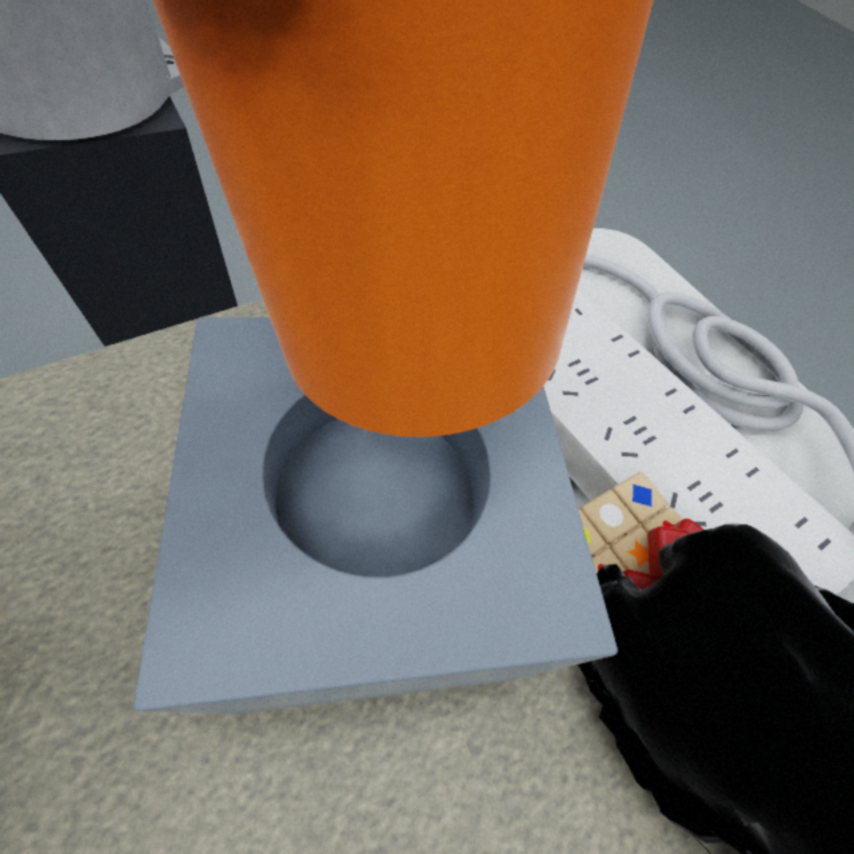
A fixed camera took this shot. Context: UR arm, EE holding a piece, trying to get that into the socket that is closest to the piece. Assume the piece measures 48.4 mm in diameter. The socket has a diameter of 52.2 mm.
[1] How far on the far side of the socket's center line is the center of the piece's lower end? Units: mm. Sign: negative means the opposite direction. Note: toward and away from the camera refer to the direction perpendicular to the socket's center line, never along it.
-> 8.4
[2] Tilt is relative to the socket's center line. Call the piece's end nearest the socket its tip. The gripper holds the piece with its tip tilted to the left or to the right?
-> The tip is tilted to the right.
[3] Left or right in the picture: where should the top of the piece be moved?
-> Right
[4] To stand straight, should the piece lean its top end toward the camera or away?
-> toward
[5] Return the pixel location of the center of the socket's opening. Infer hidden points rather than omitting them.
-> (380, 462)
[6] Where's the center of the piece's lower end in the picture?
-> (422, 328)
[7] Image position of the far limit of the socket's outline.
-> (392, 373)
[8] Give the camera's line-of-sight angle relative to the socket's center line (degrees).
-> 27 degrees
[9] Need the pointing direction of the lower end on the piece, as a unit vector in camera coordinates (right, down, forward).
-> [0.03, 0.60, 0.80]
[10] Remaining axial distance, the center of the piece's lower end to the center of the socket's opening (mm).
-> 37.9 mm
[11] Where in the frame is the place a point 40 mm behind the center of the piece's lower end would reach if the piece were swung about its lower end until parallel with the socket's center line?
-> (464, 76)
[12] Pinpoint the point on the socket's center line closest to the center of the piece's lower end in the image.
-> (388, 362)
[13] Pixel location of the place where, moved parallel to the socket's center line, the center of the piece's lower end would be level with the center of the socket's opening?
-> (404, 434)
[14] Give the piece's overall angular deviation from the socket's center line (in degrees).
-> 10 degrees
